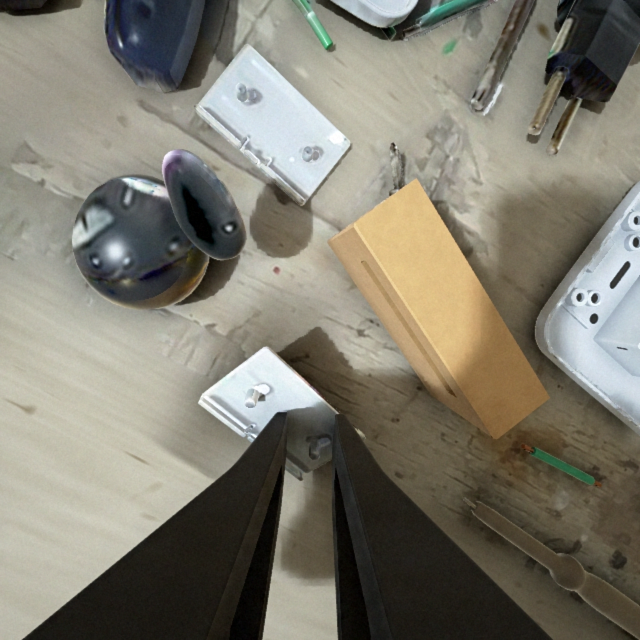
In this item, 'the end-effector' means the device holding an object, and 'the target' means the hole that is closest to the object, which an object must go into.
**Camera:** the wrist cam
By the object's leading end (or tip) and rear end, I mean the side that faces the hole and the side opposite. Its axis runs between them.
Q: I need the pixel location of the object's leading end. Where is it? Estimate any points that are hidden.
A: (320, 395)
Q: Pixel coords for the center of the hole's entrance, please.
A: (409, 330)
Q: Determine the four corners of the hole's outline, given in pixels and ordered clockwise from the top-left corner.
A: (360, 261), (365, 260), (457, 398), (447, 392)
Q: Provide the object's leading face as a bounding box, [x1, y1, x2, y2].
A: [268, 345, 365, 438]
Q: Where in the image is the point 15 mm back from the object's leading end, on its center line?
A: (281, 421)
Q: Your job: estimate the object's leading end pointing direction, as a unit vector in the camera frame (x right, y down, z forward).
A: [0.76, -0.57, -0.31]
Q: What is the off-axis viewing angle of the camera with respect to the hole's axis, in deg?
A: 77
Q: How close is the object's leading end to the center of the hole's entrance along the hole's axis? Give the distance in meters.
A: 0.0307 m
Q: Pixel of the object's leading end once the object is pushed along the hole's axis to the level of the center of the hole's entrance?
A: (406, 331)
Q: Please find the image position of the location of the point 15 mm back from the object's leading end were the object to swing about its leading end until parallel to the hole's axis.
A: (277, 427)
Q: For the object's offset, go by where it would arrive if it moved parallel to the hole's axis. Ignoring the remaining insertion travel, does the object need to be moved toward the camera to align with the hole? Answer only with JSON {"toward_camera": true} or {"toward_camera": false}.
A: {"toward_camera": true}
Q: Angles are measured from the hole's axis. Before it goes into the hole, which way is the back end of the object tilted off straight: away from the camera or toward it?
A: The back end is tilted 21° away from the camera.
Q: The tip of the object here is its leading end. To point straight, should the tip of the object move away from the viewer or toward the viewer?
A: away
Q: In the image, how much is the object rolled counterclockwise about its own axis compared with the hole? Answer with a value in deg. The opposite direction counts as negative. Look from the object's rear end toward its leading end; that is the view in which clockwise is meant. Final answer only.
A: -12
